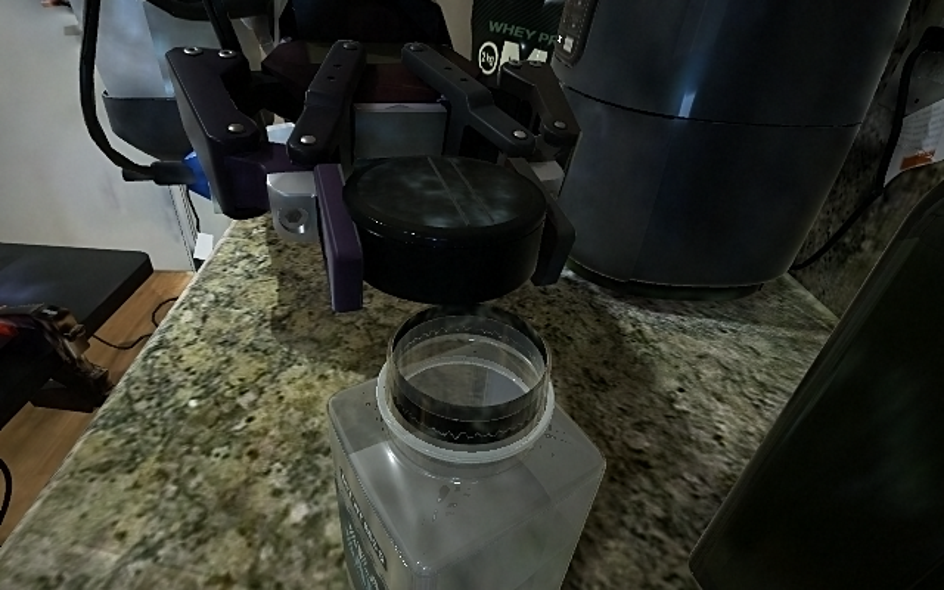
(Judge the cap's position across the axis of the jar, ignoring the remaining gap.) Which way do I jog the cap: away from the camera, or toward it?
toward

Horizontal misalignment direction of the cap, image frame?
left
